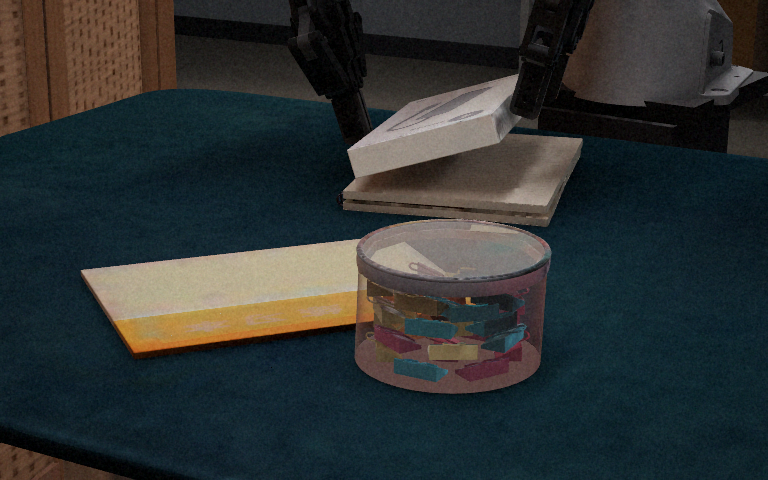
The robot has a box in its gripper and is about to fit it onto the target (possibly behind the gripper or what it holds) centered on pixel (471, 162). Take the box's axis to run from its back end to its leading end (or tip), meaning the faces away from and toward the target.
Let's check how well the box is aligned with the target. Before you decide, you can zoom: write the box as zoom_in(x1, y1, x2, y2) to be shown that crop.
zoom_in(318, 0, 768, 450)
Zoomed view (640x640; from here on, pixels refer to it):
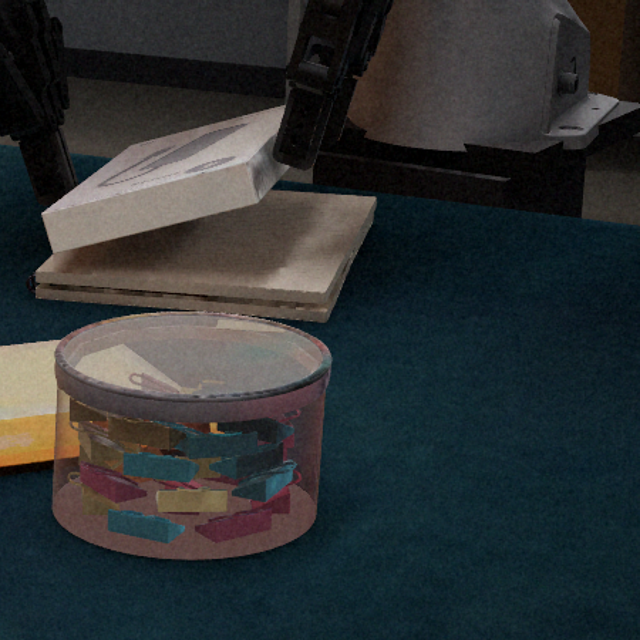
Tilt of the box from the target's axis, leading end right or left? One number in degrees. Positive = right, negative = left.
17
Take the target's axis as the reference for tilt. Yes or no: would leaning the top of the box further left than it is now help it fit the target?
no
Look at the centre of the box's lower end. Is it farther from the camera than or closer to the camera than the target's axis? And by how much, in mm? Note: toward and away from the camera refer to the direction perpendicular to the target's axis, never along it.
Hard to tell from this view: probably between 19.0 mm closer and 6.0 mm closer. A closer look or another angle would help.
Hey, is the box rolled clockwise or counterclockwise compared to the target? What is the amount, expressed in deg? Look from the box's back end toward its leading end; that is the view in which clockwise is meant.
0°
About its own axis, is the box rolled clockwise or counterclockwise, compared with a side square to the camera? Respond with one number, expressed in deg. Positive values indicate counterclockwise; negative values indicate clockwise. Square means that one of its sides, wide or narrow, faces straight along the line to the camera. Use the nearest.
-15
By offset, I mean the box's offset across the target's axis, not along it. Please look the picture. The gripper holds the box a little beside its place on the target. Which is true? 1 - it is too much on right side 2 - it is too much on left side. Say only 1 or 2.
2
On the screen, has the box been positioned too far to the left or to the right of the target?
It has been positioned too far to the left.
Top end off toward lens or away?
away
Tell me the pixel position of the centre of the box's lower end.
[194, 190]
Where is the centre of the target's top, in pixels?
[218, 231]
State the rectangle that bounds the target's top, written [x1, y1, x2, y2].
[34, 180, 378, 293]
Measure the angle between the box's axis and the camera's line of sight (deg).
82°
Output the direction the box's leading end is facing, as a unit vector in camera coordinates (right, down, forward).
[0.28, 0.94, 0.20]
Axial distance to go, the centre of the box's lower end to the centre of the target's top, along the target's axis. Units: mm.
24.9 mm
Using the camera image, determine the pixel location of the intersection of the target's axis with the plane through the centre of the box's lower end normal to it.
[219, 186]
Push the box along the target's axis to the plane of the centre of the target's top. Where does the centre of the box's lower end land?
[193, 234]
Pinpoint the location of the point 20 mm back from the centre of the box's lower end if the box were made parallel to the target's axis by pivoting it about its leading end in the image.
[195, 153]
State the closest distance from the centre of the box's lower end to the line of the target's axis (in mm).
16.1 mm
